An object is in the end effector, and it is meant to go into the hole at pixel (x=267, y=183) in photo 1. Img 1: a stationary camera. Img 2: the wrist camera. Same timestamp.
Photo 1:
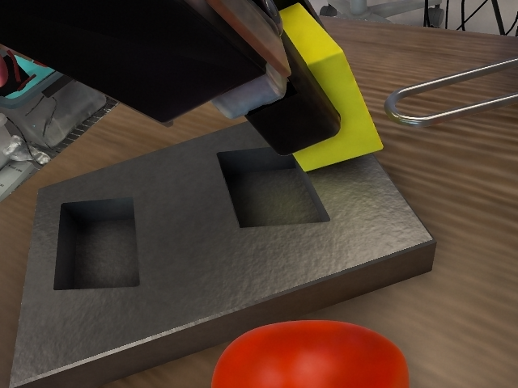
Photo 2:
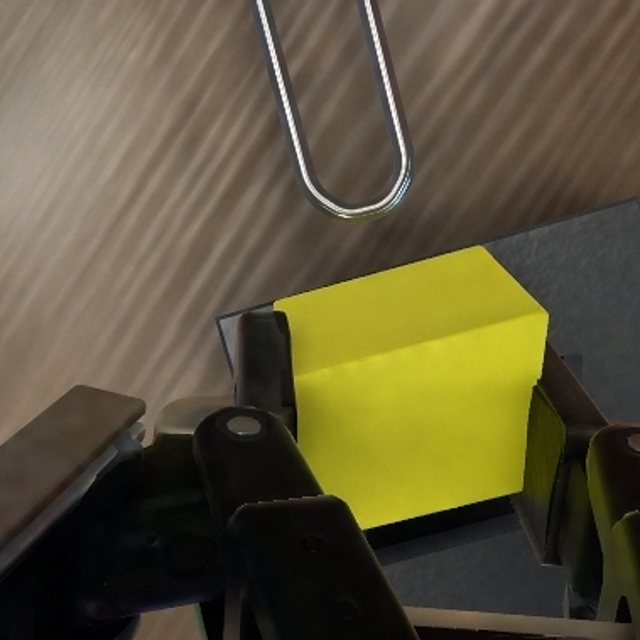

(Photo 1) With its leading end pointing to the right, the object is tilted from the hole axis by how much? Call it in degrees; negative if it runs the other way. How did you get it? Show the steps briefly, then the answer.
Leading end at [323, 129]
10 mm back along its center line: [313, 110]
If it were straight, that would be at [321, 107]
The difference has a component of 8.4 px to the left
At about 2.86 px/mm, that's 8.4 / 2.86 = 2.9 mm
Its back end leans asin(2.9 / 10) = 17° that way, so its leading end points to the right
Final answer: 17
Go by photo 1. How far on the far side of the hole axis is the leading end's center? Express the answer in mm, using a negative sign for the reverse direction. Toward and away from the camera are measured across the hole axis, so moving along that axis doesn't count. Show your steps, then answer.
Photo 1: leading end at [323, 129], hole at [267, 183]
Photo 2: leading end at [370, 344], hole at [473, 461]
Let g be the gap along the axis, d the offset away from photo 1's camera, and s the offset to the right in photo 1
s ≈ 23.2 mm
In photo 1 it looks 14.0 mm out along the axis: 0.71 g + 0.7 d - 0.08 s = 14.0
In photo 2 it looks -26.8 mm out along the axis: 0.23 g - 0.69 d - 0.69 s = -26.8
Solving: g = 5.2 mm, d = 17.4 mm
Final answer: 17.4
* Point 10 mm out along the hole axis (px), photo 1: [262, 163]
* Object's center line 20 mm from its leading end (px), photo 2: [386, 385]
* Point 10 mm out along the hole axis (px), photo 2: [484, 470]
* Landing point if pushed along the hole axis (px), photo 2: [368, 343]
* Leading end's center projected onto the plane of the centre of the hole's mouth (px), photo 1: [324, 139]
